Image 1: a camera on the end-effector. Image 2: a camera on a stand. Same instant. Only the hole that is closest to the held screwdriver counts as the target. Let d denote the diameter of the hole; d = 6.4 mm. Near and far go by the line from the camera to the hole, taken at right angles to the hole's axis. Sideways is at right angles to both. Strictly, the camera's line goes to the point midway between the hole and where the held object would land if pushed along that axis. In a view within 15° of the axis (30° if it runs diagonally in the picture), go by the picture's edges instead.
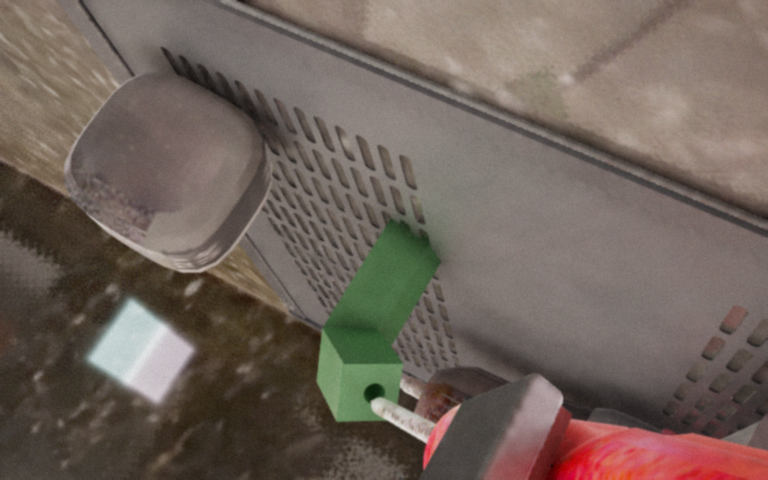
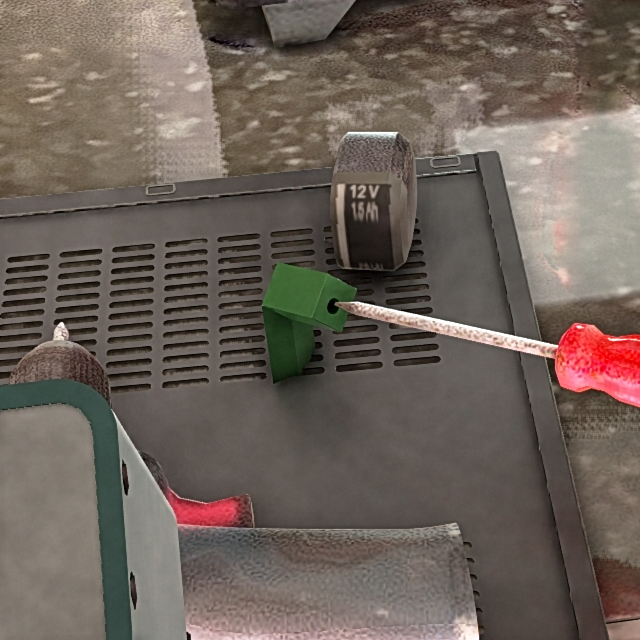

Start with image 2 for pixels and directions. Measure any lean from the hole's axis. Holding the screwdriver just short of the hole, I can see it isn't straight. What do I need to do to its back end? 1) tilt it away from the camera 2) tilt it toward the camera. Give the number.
2

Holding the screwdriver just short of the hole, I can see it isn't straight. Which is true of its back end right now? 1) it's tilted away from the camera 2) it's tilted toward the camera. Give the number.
1

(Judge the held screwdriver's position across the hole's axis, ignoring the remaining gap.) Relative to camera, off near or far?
Near

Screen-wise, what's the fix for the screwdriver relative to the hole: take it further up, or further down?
Take it further down on the screen.
